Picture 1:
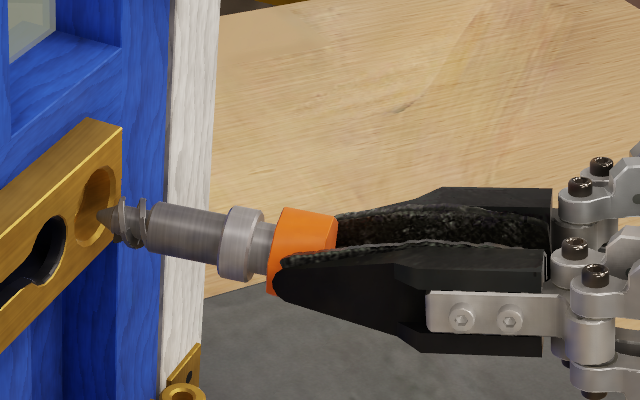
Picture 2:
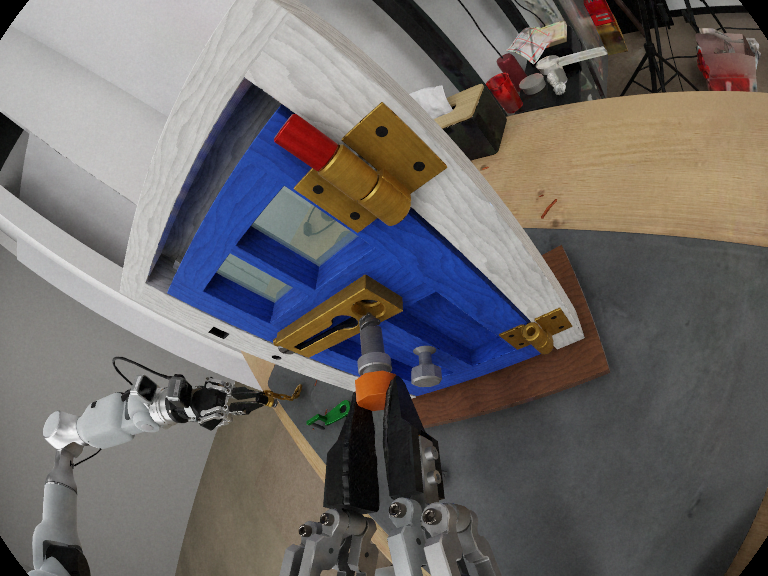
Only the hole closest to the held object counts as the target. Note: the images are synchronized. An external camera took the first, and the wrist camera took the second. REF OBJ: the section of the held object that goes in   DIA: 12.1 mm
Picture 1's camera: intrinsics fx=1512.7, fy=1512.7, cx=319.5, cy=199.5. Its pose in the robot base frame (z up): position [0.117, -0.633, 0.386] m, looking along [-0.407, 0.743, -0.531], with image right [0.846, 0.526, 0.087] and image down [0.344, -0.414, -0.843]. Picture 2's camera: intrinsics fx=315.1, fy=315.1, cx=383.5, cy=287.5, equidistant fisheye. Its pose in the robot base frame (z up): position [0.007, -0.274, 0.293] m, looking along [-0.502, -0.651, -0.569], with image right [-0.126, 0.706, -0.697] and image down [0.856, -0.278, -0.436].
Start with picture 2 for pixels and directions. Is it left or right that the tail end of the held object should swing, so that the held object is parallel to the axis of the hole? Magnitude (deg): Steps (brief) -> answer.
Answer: Leading end at (368, 313)
50 mm back along its center line: (377, 393)
If it were straight, that would be at (366, 397)
The difference has a component of 11.6 px right
At about 2.06 px/mm, that's 11.6 / 2.06 = 5.6 mm
Its tail end leans asin(5.6 / 50) = 6° that way, so its leading end points left
=> Left, 6°
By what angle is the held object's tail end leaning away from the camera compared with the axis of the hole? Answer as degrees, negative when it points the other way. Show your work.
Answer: If it were straight, the held object would be seen about 57° from end-on
It's seen about 51° from end-on
Its tail end leans 57 - 51 = 6° towards the camera, so its leading end points away from the camera
=> -6
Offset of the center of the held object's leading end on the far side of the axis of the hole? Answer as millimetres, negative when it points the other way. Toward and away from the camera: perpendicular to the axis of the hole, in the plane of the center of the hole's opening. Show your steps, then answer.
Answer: Picture 2: leading end at (368, 313), hole at (368, 309)
Picture 1: leading end at (97, 215), hole at (94, 205)
Let g be the gap along the axis, d the offset away from picture 2's camera, and s the offset to the right in picture 2
s ≈ 0.2 mm
In picture 2 it looks 2.3 mm out along the axis: 0.83 g + 0.55 d = 2.3
In picture 1 it looks 1.9 mm across the axis (down is positive): 0.98 d + 0.2 s = 1.9
Solving: g = 1.5 mm, d = 1.9 mm
=> 1.9
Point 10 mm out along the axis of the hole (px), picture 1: (132, 217)
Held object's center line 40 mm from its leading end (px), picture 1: (263, 248)
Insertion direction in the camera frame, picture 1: [-0.92, -0.27, 0.27]
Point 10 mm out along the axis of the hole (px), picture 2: (368, 324)
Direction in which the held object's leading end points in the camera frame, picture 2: [-0.12, -0.72, 0.69]
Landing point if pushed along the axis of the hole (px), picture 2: (368, 310)
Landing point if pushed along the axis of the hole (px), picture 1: (91, 213)
